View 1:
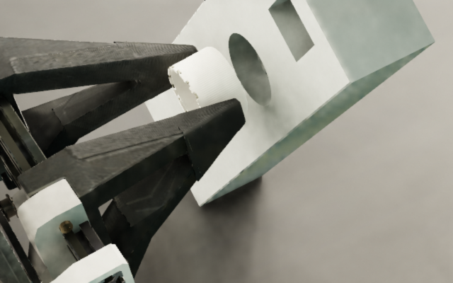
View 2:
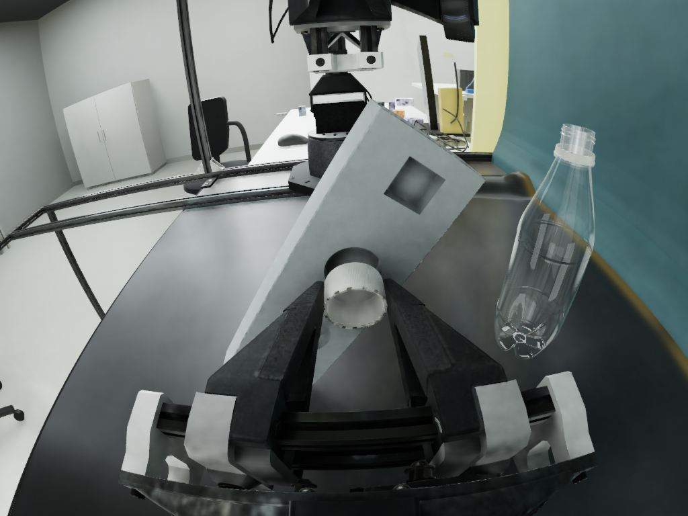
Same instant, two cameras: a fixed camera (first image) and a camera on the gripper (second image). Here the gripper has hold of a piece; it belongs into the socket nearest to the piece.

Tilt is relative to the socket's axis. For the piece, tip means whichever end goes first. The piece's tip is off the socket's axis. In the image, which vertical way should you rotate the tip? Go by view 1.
Down

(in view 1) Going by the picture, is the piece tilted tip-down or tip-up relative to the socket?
tip-up

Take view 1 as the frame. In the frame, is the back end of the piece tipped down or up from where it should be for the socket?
down

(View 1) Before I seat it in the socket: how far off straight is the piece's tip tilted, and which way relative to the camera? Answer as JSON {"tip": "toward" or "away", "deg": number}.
{"tip": "toward", "deg": 6}
